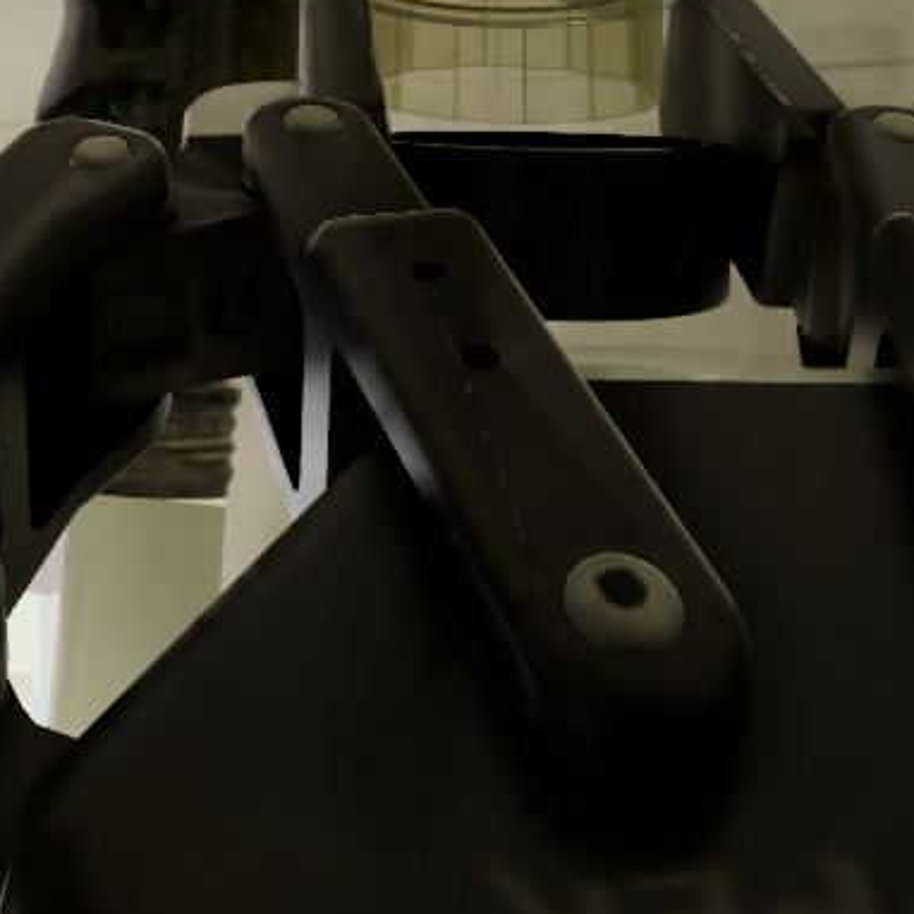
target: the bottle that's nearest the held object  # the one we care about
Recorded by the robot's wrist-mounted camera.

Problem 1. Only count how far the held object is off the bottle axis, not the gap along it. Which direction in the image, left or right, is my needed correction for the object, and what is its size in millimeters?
Left, 3 mm

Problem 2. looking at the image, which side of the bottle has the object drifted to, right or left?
right

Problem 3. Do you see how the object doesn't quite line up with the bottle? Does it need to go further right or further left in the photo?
It needs to go further left.

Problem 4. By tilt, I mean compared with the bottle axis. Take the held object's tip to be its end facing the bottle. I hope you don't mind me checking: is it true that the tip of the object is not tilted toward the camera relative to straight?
No

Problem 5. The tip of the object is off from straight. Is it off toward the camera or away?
toward

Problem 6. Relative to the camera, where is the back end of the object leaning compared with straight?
Away from the camera

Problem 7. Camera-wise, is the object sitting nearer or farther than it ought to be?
nearer

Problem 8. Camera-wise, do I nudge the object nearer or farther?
farther

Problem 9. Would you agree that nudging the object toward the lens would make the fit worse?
Yes
